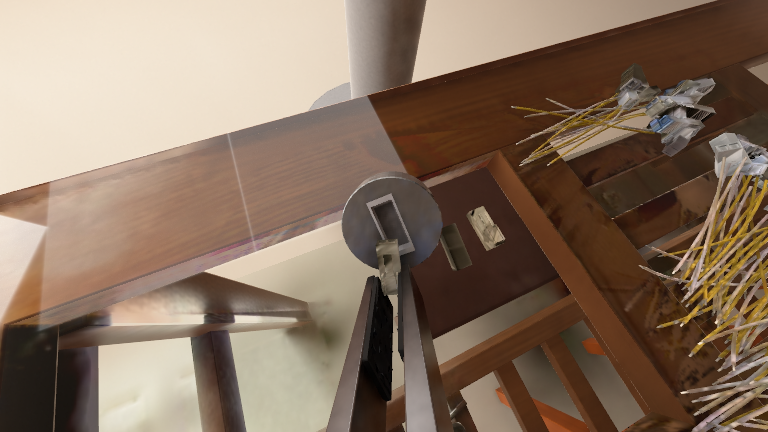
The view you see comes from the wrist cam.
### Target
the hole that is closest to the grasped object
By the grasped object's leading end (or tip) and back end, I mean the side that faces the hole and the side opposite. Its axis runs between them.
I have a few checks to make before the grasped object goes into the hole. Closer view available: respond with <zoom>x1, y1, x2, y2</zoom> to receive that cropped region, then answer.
<zoom>270, 160, 470, 360</zoom>
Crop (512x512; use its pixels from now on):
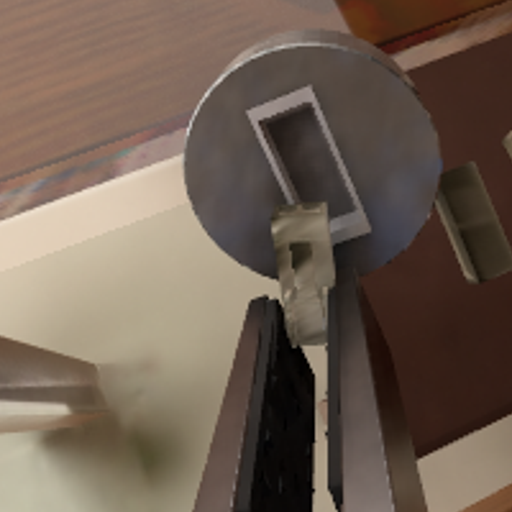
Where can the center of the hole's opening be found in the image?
(310, 172)
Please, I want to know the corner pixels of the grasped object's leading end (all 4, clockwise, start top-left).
(274, 205), (326, 200), (341, 323), (291, 327)
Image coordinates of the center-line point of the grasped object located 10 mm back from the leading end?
(305, 287)
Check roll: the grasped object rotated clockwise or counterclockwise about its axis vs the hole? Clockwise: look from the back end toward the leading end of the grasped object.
clockwise
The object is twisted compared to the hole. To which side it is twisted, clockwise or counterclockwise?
Clockwise
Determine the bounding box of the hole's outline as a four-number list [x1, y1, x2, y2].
[257, 100, 362, 239]
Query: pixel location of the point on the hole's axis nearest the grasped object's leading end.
(309, 183)
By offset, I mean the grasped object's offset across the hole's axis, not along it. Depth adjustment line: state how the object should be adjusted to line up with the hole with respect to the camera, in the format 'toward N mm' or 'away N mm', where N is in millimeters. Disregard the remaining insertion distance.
toward 18.6 mm
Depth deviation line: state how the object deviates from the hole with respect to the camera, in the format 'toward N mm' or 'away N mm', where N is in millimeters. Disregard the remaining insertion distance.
away 18.6 mm
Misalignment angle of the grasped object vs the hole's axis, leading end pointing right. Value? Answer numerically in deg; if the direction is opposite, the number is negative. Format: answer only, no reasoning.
2
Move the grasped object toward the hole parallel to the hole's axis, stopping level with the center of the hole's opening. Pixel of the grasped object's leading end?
(309, 251)
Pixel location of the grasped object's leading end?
(308, 265)
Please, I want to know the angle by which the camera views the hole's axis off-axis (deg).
21
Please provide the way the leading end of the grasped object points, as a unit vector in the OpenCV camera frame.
[0.09, -0.23, 0.97]
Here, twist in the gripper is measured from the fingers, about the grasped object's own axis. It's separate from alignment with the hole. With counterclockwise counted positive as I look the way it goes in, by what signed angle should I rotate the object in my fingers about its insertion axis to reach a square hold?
15°
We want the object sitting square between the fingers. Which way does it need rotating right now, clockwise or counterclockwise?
It needs rotating counterclockwise, by 15°.
